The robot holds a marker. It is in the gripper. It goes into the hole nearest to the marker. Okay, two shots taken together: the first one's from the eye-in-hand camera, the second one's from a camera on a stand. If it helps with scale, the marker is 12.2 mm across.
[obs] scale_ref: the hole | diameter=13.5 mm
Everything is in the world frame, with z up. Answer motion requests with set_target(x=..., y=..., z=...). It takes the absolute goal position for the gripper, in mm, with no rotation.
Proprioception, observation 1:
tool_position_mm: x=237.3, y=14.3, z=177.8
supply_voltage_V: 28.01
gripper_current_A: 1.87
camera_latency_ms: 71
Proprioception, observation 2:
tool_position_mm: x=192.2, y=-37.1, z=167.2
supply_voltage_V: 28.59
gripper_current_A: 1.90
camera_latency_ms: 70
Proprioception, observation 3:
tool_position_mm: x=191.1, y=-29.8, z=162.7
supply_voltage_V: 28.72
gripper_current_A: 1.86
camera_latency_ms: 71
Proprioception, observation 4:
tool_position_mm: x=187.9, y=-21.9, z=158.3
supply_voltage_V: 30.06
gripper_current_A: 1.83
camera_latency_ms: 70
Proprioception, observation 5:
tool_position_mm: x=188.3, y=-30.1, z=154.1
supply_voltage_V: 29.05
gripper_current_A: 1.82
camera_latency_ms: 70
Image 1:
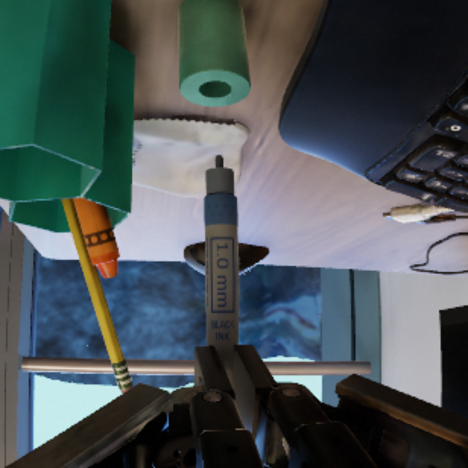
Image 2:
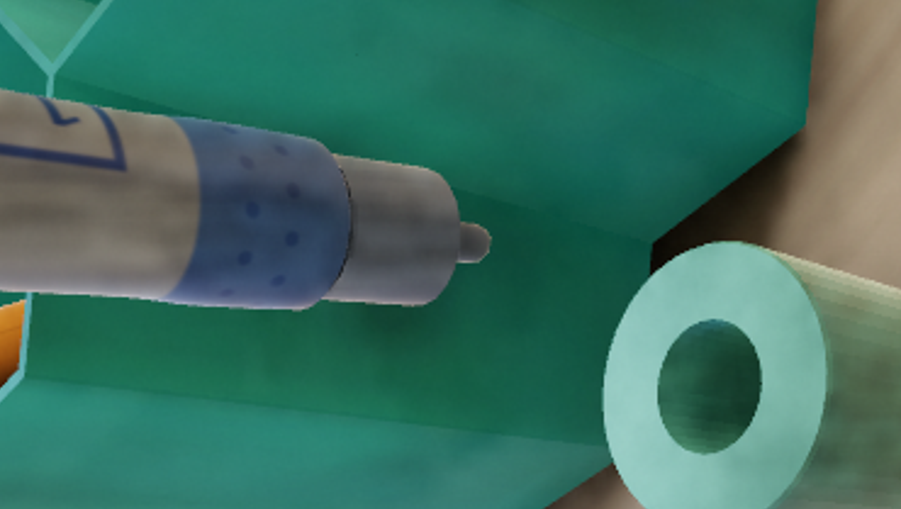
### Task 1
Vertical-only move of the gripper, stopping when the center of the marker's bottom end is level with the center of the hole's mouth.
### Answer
set_target(x=188.3, y=-30.1, z=120.0)
